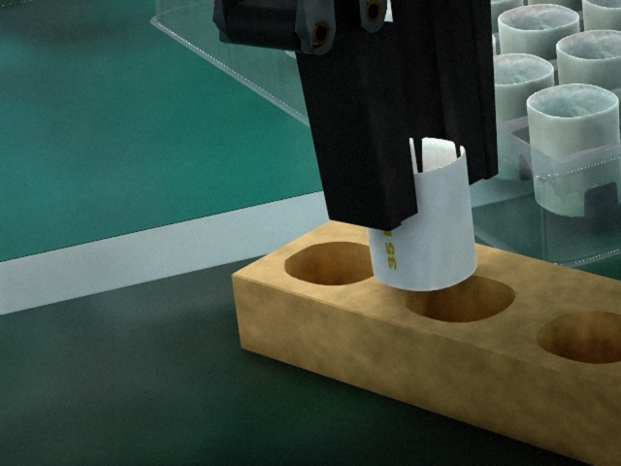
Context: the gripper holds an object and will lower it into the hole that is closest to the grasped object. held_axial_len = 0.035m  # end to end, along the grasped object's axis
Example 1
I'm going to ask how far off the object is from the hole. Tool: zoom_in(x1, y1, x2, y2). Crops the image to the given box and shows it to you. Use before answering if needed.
zoom_in(230, 70, 560, 400)
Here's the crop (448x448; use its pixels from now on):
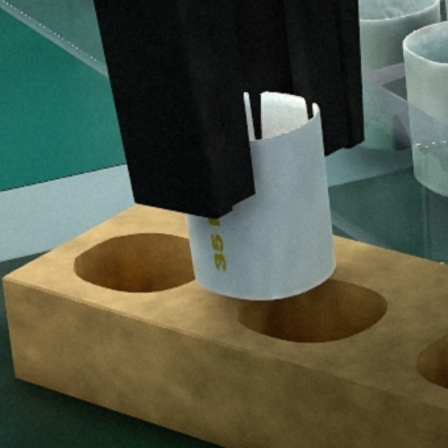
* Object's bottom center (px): (264, 274)
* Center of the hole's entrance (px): (310, 309)
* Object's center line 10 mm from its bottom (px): (258, 230)
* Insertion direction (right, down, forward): [0.11, 0.91, 0.40]
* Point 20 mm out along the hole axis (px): (302, 221)
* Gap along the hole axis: 0.70 cm
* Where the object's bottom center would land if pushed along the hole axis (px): (267, 305)
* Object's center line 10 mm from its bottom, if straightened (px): (260, 231)
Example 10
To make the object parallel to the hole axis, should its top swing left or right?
Right
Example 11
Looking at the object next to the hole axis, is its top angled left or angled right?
Left
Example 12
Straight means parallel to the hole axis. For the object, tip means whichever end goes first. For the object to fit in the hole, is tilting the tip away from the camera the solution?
Yes
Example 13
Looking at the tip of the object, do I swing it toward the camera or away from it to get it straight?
Away
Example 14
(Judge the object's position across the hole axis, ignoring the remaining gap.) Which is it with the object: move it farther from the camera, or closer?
Move it closer to the camera, 3.6 mm.
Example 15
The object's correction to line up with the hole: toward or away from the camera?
Toward
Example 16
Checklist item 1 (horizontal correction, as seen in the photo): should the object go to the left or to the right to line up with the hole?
Right
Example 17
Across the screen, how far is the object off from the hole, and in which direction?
8.9 mm to the left
